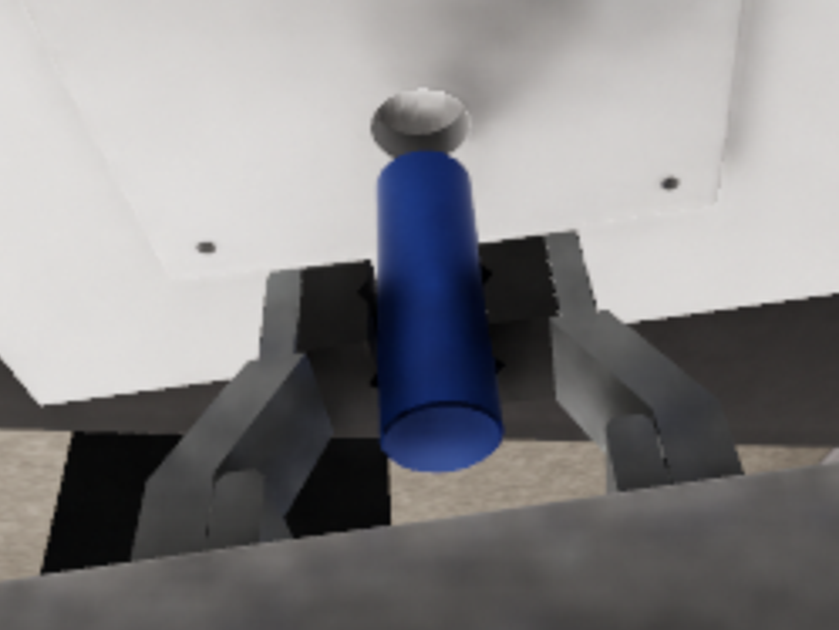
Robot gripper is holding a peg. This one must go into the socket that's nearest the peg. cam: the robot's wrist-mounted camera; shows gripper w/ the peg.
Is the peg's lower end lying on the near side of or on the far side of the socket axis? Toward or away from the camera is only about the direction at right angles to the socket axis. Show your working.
Leading end at (423, 185), socket at (420, 127)
Gap along the axis ≈ 12.0 mm
Pushed straight in, it lands at (419, 136)
Its miss has a component of 8.9 px to the far side
Scale that way ≈ 4.15 px/mm
Offset = 8.9 / 4.15 = 2.1 mm
Final answer: far side

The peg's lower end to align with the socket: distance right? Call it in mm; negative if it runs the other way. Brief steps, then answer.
Leading end at (423, 185), socket at (420, 127)
Gap along the axis ≈ 12.0 mm
Pushed straight in, it lands at (419, 136)
Its miss has a component of 2.4 px left
Scale that way ≈ 5.68 px/mm
Offset = 2.4 / 5.68 = 0.4 mm
Final answer: 0.4

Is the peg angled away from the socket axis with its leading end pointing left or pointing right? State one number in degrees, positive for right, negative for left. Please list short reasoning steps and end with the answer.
Leading end at (423, 185)
30 mm back along its center line: (433, 325)
If it were straight, that would be at (435, 333)
The difference has a component of 1.4 px left
At about 6.94 px/mm, that's 1.4 / 6.94 = 0.2 mm
Its rear end leans asin(0.2 / 30) = 0° that way
Final answer: 0

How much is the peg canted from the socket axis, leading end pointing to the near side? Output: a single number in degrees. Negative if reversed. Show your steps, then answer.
If it were straight, the peg would be seen about 46° from end-on
It's seen about 42° from end-on
Its rear end leans 46 - 42 = 4° to the near side, so its leading end points to the far side
Final answer: -4

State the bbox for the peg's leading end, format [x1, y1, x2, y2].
[375, 148, 470, 219]

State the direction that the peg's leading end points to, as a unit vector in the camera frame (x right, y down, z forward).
[-0.10, -0.65, 0.75]

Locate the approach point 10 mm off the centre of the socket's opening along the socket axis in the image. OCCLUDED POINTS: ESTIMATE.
(424, 167)

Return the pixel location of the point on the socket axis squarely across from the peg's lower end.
(425, 176)

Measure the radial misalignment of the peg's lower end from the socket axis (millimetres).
2.2
